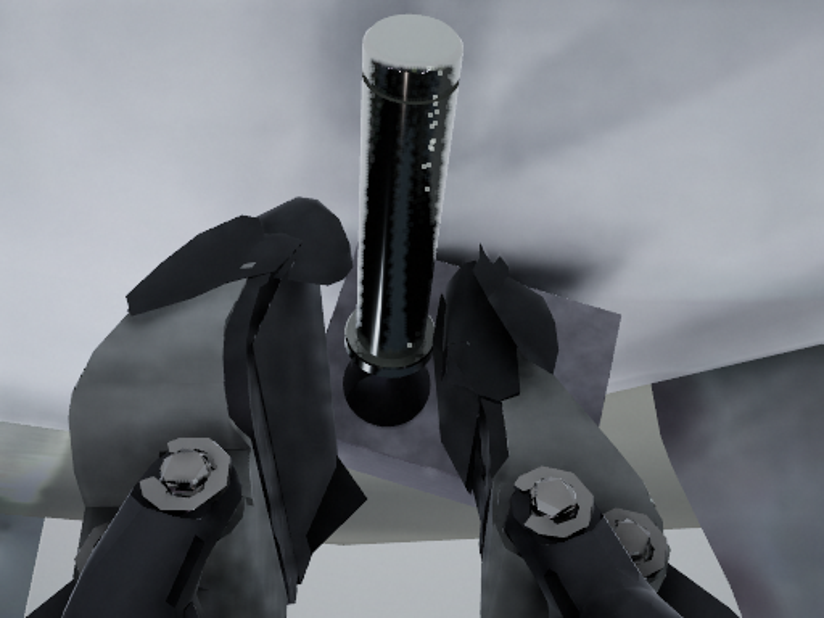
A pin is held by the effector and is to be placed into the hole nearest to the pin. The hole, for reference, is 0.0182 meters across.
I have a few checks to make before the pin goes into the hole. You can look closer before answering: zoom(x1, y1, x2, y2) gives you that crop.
zoom(210, 80, 640, 510)
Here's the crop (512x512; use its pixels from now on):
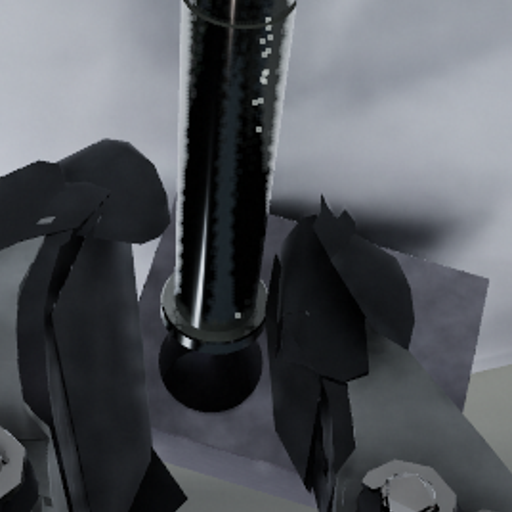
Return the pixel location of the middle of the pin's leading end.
x=214, y=311
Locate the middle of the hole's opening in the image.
x=210, y=361
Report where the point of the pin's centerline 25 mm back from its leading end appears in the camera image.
x=224, y=190
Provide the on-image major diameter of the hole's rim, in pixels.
104 px
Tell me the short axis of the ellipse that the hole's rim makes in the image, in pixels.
101 px
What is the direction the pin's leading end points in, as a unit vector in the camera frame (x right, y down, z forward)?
[-0.07, 0.64, 0.77]
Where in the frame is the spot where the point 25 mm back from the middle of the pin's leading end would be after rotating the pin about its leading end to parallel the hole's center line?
x=223, y=246
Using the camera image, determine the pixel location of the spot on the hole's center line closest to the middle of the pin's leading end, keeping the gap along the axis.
x=218, y=312
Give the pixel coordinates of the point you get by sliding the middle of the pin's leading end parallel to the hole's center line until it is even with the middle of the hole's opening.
x=208, y=360
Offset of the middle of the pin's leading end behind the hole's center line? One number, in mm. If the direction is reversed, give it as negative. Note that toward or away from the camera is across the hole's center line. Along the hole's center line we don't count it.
0.0
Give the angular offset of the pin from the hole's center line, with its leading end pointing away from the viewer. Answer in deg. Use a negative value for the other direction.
-19
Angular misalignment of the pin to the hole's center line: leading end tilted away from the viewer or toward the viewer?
Toward
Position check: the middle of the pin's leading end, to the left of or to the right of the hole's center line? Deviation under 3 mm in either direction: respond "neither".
neither
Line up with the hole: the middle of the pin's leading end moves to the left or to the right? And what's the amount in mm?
Right, 0.5 mm
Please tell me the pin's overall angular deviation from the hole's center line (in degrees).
19°
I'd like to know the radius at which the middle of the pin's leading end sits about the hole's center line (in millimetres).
0.5 mm
